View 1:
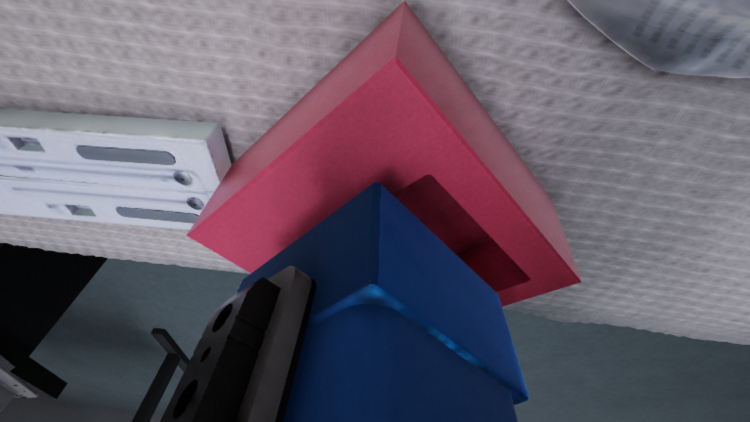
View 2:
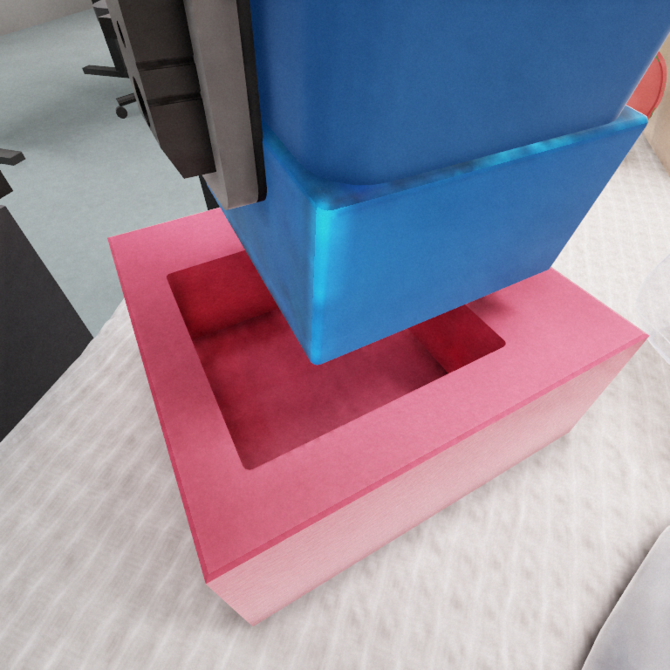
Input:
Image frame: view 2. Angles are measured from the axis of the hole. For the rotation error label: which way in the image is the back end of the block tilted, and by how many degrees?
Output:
Right, 5°
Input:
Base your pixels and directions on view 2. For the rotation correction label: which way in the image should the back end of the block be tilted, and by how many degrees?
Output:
Left, 5°
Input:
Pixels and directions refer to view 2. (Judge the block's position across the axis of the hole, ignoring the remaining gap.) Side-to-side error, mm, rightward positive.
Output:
12.4 mm
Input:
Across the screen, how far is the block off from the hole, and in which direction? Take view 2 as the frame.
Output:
12.4 mm to the right
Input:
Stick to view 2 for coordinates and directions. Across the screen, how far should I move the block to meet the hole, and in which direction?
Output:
12.4 mm to the left
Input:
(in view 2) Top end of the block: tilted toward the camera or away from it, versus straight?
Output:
Toward
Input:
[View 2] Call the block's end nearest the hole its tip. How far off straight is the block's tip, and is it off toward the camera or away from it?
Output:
6°, away from the camera
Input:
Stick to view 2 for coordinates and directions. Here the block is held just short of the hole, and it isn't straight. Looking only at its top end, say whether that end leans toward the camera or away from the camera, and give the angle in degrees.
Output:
Toward the camera, 6°
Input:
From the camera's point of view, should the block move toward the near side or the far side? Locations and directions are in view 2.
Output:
Toward the near side.
